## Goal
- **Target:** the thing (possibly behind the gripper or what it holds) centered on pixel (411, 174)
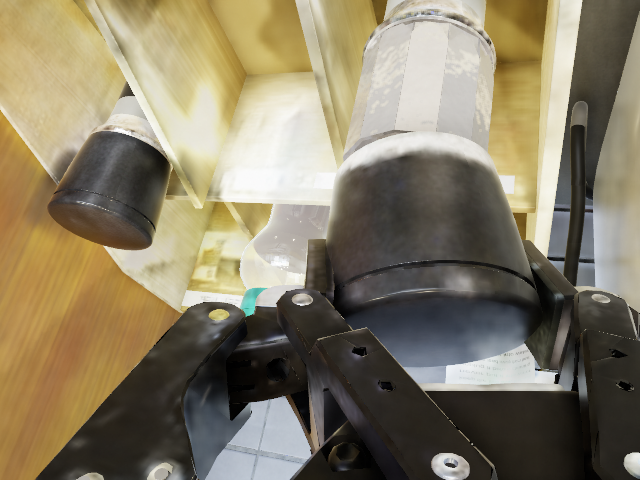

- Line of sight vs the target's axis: 57.0 degrees

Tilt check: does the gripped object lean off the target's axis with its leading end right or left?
Left

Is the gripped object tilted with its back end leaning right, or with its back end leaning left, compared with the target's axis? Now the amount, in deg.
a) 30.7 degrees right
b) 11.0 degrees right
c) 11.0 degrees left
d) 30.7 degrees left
b
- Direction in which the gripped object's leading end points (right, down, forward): [0.01, -0.87, 0.48]
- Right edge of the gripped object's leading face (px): (493, 179)

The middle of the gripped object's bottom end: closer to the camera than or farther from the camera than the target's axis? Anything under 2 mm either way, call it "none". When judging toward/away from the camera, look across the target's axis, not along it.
Closer

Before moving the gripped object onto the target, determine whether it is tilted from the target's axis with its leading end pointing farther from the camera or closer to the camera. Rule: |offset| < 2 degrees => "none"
Farther

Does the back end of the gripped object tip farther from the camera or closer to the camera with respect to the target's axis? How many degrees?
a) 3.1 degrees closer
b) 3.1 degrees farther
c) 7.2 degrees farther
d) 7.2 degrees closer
a
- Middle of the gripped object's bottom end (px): (412, 182)
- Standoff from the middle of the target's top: 11.9 mm
